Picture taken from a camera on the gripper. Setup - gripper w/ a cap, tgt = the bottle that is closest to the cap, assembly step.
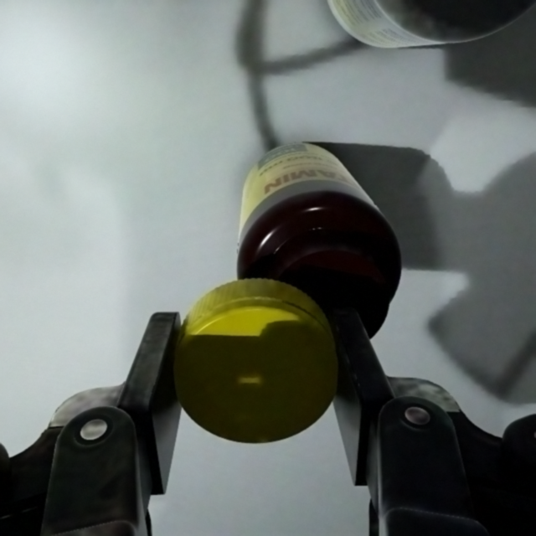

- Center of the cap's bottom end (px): [255, 347]
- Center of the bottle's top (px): [329, 306]
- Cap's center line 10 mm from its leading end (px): [256, 370]
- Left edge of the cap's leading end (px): [180, 357]
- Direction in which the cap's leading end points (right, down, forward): [-0.04, -0.40, 0.92]
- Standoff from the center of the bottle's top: 5.5 mm
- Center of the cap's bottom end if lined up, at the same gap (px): [332, 316]
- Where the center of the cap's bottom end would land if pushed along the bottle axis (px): [255, 335]
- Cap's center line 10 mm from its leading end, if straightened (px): [255, 370]

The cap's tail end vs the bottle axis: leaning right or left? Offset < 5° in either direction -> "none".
none

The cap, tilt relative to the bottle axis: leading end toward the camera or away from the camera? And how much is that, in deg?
Away, 1°

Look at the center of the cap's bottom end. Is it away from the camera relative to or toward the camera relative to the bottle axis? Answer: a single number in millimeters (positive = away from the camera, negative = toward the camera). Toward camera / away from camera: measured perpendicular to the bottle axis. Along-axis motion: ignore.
6.1

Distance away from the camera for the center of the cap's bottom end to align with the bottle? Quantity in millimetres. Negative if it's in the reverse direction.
-6.1
